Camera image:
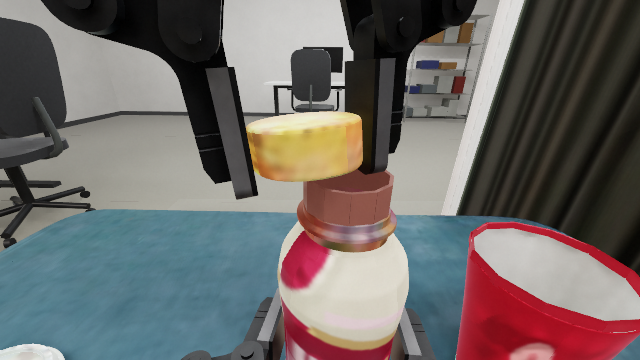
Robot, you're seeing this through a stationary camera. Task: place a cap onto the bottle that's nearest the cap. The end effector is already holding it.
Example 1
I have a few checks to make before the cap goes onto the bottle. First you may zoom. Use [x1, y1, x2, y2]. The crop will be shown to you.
[150, 20, 470, 340]
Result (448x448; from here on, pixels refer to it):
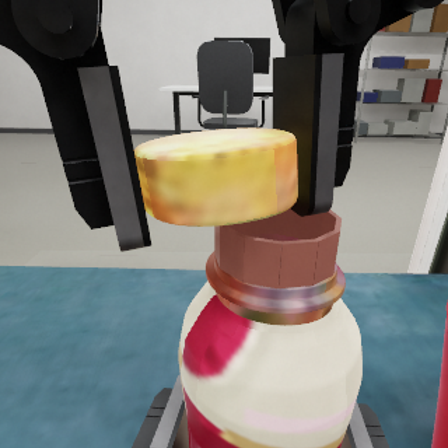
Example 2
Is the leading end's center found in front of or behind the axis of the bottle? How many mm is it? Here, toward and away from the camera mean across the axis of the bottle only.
In front, 0.9 mm
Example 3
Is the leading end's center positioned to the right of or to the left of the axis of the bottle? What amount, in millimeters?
Left, 14.6 mm
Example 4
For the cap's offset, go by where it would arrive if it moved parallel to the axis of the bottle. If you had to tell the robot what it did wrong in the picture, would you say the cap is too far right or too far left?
I'd say it's too far left.
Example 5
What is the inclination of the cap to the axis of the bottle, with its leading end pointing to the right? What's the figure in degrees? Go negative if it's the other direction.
4
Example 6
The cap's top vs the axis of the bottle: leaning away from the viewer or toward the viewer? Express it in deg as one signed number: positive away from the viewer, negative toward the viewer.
0
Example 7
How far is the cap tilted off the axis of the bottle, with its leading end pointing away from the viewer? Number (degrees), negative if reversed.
0
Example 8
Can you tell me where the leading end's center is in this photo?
(222, 202)
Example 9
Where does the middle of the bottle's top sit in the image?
(278, 215)
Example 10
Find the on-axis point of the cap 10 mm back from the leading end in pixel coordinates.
(218, 163)
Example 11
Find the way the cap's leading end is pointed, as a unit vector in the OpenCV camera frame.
[0.07, 0.92, 0.40]
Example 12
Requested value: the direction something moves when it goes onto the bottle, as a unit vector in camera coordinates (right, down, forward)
[-0.01, 0.92, 0.40]
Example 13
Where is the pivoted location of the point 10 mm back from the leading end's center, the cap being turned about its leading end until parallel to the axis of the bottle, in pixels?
(221, 163)
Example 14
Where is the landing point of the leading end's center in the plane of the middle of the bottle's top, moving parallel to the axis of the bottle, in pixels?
(222, 215)
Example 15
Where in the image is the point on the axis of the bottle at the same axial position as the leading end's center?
(278, 202)
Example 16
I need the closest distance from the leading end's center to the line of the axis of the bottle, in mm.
14.7 mm
